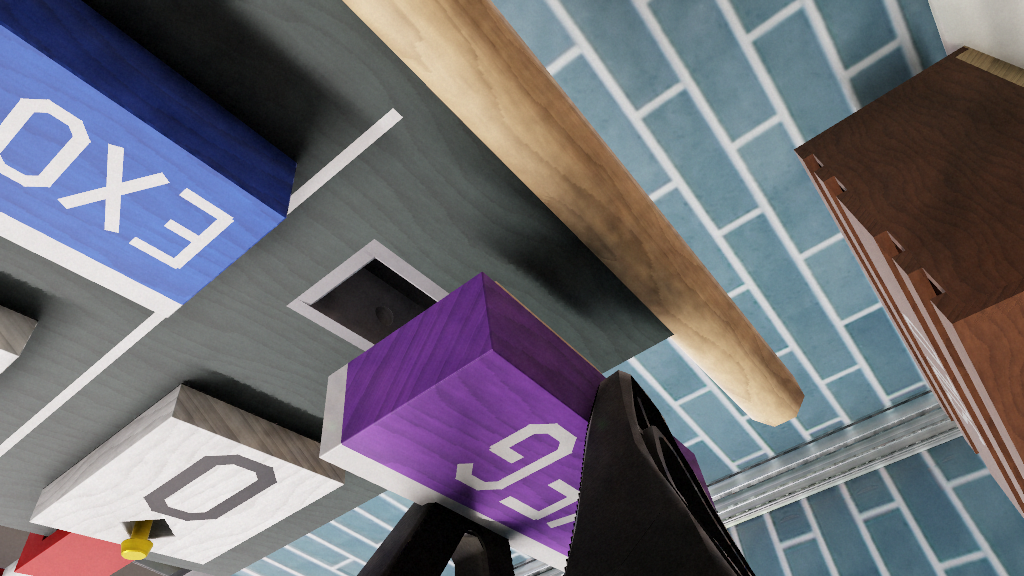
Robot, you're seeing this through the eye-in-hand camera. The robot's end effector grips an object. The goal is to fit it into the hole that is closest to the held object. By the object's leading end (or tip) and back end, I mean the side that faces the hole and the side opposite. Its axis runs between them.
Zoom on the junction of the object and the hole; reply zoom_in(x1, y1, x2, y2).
zoom_in(240, 36, 780, 576)
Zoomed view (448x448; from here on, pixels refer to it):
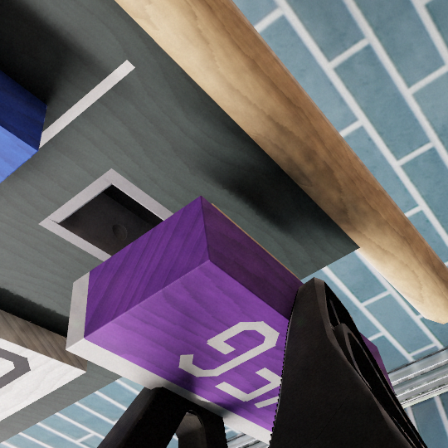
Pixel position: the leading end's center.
(233, 255)
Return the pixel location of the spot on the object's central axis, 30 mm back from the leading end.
(252, 355)
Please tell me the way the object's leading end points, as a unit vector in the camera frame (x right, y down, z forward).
[-0.13, -0.67, 0.73]
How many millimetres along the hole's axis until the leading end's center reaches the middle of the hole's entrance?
15 mm
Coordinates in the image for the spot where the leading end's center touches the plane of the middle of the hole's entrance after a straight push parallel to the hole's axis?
(226, 216)
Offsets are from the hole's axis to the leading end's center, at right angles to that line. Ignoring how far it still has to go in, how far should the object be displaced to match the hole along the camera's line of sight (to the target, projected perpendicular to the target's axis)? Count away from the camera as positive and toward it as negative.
+7 mm
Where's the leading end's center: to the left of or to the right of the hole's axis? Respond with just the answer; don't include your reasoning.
Right
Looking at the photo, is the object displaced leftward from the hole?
No
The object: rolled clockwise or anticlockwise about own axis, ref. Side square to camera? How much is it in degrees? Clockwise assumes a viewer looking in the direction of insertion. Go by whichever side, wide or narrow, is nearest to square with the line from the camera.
Anticlockwise, 30 deg
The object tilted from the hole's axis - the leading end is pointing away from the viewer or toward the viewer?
Away
